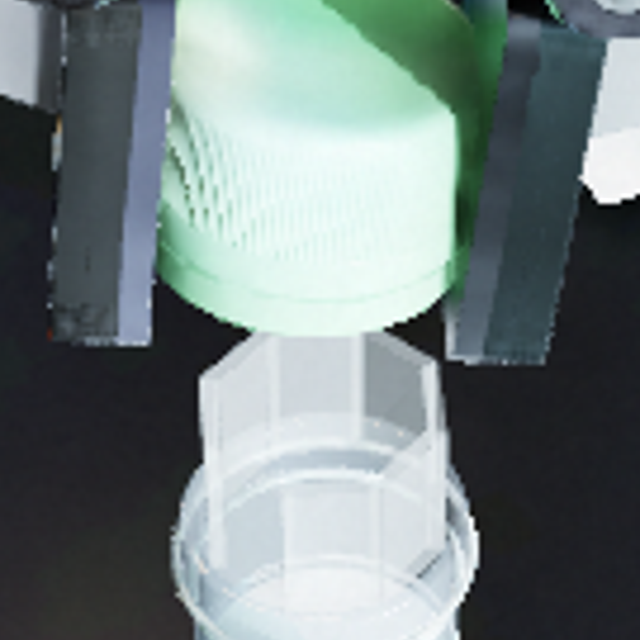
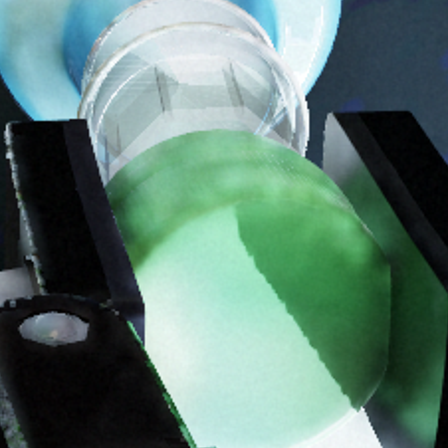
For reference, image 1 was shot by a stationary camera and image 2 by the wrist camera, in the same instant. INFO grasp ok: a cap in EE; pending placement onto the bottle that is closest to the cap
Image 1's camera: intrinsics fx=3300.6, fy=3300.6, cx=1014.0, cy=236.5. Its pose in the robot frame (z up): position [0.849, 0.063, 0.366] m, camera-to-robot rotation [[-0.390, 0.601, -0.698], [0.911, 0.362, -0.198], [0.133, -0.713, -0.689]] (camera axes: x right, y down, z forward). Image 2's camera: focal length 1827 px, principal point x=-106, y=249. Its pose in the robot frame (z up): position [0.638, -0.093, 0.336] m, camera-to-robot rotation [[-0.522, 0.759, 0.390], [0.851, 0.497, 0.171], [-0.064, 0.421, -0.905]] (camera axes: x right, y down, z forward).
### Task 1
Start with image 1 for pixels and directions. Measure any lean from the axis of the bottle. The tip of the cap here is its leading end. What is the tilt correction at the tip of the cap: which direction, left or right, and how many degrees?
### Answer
Right, 5°
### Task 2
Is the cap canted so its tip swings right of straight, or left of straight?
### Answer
Left
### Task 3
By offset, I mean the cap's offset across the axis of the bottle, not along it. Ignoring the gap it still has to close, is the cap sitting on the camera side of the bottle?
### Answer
No
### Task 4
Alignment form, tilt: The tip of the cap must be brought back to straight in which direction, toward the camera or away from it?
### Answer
The tip must be brought back 6° away from the camera.
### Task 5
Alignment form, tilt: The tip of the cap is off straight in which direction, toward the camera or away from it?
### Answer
The tip is off straight by 6° toward the camera.
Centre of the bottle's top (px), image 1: x=323, y=405
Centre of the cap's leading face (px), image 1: x=303, y=234
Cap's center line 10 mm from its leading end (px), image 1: x=314, y=133
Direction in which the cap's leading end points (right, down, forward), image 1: [-0.21, 0.78, 0.60]
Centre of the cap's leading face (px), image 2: x=210, y=258
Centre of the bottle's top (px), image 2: x=206, y=196
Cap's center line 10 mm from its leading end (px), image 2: x=232, y=296
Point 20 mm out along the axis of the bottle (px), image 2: x=225, y=282
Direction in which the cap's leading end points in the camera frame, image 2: [-0.03, -0.33, 0.94]
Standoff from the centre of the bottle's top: 0.0181 m
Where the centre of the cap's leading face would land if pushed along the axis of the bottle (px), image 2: x=194, y=182
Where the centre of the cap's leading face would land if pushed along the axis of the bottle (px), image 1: x=307, y=391
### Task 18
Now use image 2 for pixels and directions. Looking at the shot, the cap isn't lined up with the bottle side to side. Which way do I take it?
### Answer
Right
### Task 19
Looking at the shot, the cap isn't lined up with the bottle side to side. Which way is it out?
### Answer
Left
